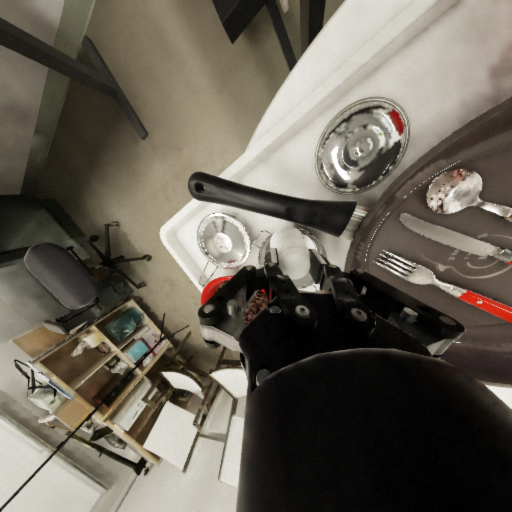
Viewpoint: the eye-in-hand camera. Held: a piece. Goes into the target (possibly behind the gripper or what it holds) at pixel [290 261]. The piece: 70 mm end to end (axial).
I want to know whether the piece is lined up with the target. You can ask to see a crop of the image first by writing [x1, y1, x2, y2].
[140, 110, 360, 330]
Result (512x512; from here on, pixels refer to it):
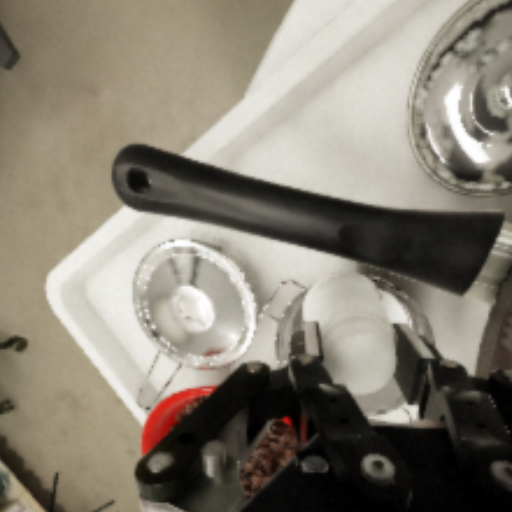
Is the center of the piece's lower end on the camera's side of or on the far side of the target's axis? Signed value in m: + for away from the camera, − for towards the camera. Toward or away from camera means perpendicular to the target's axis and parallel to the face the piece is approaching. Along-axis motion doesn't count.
-0.0301
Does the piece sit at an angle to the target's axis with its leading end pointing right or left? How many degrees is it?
Left, 12.6 deg
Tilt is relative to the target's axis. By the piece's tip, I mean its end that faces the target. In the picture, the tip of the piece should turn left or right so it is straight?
right
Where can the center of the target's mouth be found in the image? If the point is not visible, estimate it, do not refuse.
(349, 353)
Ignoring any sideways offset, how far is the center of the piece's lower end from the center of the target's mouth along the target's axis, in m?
Can't tell exactly from this far: about 0.0000 to 0.0110 m. A closer look would settle it.
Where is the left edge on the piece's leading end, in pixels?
(303, 303)
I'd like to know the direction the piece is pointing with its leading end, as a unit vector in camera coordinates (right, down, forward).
[0.07, -0.43, 0.90]
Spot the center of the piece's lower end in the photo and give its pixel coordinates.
(342, 309)
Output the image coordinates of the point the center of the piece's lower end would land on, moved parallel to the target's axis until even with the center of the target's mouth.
(343, 305)
